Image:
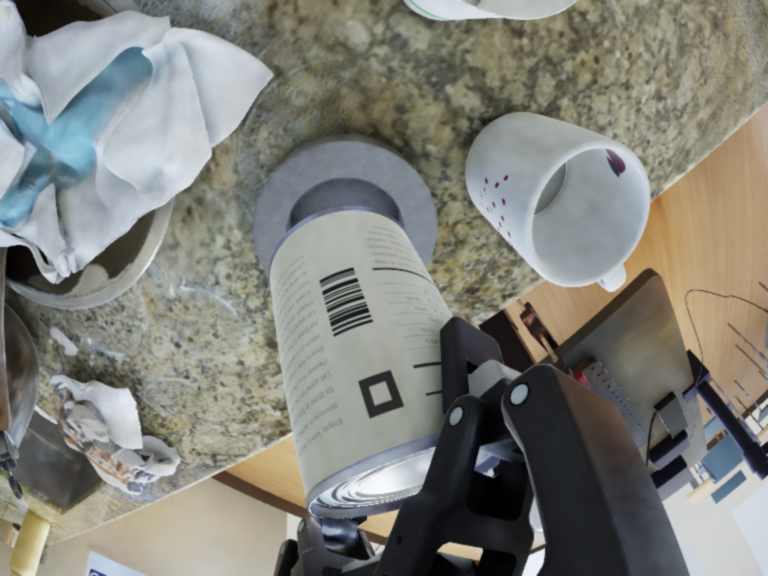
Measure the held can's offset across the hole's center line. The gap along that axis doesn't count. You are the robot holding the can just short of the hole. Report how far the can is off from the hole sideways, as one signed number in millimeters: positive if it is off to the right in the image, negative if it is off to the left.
-2 mm

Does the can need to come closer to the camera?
No.

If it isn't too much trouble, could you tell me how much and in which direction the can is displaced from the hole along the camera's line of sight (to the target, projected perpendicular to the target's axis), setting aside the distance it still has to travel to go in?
9 mm toward the camera

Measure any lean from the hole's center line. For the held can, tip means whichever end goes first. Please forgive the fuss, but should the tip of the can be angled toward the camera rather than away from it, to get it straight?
No

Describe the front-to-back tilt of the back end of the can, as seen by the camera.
Leaning away from the camera

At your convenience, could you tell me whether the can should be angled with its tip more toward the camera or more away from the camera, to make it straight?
Away

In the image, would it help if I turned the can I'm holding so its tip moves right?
Yes

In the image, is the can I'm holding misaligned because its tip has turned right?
No

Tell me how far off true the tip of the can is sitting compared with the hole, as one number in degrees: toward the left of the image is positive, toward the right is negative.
11°
